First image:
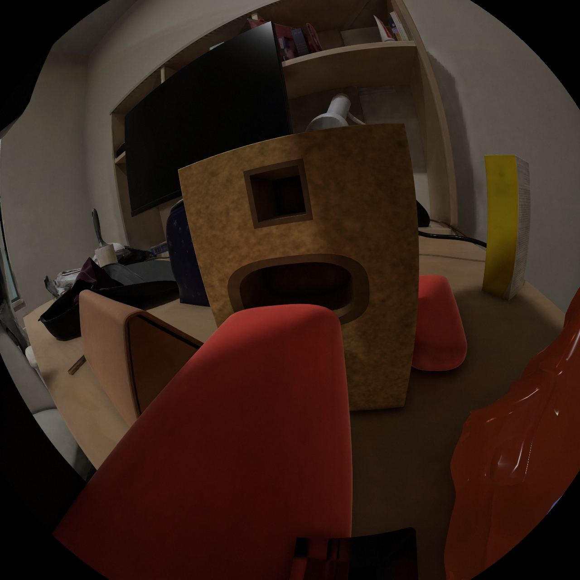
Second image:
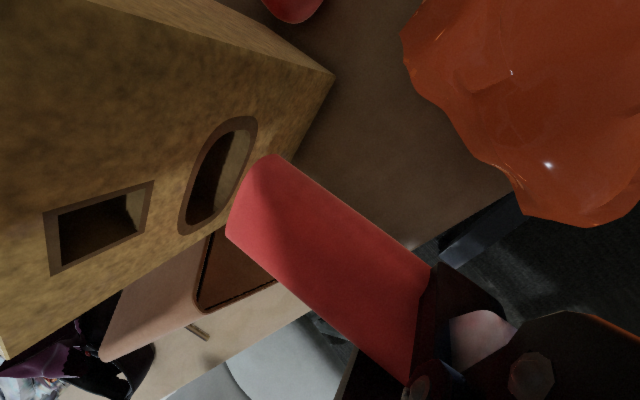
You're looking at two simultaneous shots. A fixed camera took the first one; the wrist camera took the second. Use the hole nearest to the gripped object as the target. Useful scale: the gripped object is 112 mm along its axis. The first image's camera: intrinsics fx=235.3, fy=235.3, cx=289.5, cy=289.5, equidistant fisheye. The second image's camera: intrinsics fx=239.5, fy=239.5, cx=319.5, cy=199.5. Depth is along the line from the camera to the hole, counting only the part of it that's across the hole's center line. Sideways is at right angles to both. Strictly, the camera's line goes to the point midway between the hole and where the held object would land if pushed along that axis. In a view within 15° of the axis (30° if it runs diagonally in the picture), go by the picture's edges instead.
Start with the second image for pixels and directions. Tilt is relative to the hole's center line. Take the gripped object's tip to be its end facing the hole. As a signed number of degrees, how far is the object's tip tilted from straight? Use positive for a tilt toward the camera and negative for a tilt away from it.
-6°
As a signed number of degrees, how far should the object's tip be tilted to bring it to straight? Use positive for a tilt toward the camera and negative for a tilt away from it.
+6°
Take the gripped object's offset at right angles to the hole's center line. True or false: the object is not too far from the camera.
False
